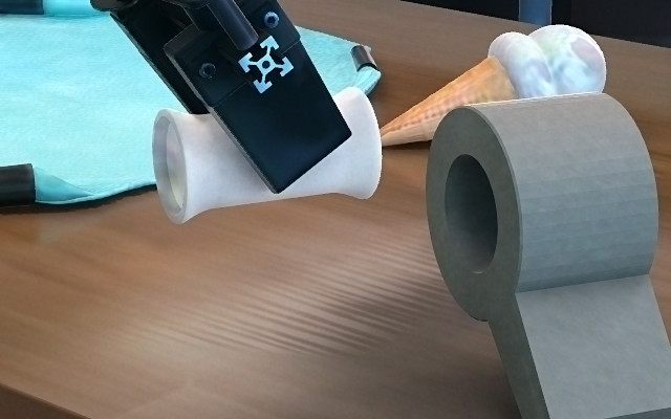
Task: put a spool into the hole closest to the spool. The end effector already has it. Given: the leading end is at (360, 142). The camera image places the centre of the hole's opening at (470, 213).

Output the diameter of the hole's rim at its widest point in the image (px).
120 px
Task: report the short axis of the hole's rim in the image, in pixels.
51 px
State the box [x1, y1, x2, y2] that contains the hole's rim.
[444, 154, 497, 273]
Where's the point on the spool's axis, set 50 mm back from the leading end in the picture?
(177, 165)
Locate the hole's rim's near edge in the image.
(496, 212)
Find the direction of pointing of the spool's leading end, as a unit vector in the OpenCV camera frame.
[0.93, -0.13, 0.35]
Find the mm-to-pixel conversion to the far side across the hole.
1.6
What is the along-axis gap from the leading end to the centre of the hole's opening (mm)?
30.9 mm
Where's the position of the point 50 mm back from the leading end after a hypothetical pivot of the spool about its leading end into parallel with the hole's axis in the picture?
(177, 162)
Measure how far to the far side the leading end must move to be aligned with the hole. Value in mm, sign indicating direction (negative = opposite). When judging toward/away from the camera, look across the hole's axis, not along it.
+3.7
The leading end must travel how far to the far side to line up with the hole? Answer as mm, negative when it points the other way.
+3.7
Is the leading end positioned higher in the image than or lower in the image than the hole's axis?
higher
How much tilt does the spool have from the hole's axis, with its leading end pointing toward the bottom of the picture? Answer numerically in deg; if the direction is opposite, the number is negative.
-1
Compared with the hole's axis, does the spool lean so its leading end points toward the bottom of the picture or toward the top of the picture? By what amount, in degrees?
up, 1°
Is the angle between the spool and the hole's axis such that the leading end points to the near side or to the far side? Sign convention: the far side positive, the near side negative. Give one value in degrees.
-1
